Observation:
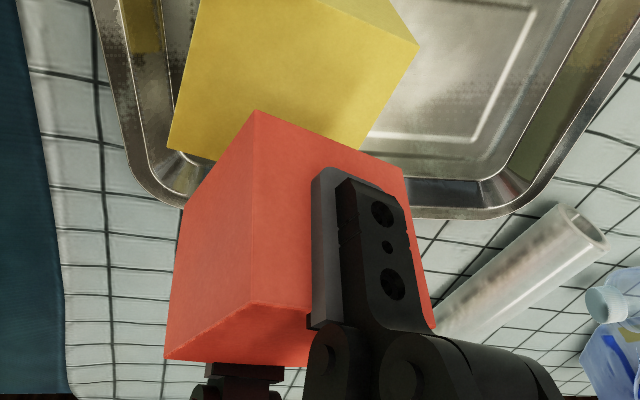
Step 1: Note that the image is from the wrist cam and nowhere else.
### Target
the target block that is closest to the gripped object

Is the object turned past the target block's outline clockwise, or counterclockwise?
clockwise
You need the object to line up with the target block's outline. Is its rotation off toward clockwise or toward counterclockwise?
It's off toward clockwise.
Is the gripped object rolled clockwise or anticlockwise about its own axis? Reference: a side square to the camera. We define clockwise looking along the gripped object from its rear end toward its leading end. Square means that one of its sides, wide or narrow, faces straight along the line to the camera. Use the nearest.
Clockwise
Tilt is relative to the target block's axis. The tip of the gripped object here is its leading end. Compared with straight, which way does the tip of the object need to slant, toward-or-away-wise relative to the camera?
Away from the camera
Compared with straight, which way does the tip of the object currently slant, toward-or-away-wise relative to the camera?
Toward the camera
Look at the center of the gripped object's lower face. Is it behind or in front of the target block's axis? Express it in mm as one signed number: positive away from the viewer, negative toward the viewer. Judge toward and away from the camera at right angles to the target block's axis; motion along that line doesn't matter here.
12.1
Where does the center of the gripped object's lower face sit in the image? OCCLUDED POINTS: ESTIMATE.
[289, 187]
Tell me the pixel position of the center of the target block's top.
[285, 100]
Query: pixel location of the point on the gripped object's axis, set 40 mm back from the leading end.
[293, 314]
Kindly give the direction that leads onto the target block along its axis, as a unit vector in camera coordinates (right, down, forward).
[-0.09, -0.68, 0.73]
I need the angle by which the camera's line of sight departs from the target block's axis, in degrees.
29 degrees
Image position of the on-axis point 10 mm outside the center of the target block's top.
[286, 116]
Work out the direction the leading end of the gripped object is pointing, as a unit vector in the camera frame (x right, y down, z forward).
[-0.07, -0.84, 0.54]
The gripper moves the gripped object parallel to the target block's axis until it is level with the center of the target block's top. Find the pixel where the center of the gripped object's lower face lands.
[286, 130]
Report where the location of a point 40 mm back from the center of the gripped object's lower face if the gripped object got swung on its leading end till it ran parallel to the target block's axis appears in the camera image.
[295, 296]
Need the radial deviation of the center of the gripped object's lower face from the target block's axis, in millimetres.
12.1 mm
